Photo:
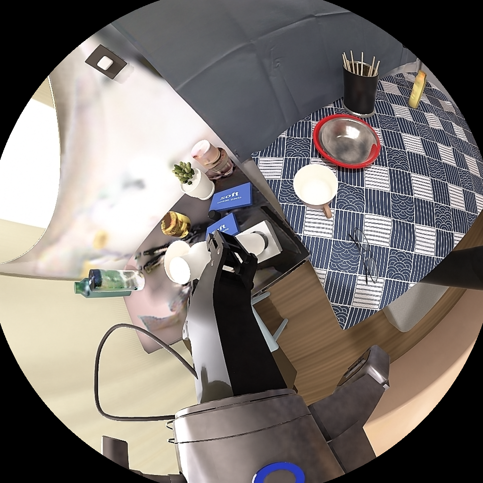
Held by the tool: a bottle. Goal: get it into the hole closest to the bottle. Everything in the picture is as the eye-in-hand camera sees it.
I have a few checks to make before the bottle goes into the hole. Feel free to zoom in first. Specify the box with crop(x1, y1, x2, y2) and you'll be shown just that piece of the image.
crop(200, 190, 300, 290)
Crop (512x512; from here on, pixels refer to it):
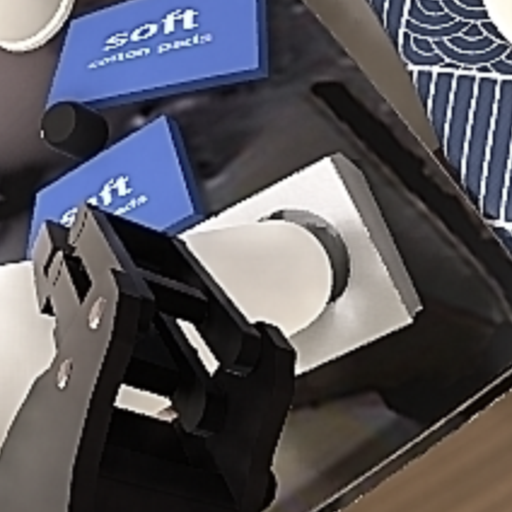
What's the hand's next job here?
Swing the bottle's tail end 6 degrees to the right and 3 degrees toward the bottom of the picture, pivoting on its leading end. Move the bottle 4.2 mm to the right and 2.9 mm toward the top of the picture. Then guide it straight in.
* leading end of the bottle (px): [276, 277]
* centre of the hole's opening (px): [293, 266]
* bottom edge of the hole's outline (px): [292, 322]
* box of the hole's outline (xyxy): [238, 209, 349, 321]
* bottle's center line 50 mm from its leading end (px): [228, 294]
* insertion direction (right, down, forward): [0.28, -0.16, 0.95]
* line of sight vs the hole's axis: 15 degrees
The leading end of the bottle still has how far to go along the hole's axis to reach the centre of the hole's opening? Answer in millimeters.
Unclear when looking along the axis: probably 0 to 16 mm. A side view would settle it.
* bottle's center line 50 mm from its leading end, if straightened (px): [242, 305]
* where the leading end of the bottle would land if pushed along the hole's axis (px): [282, 272]
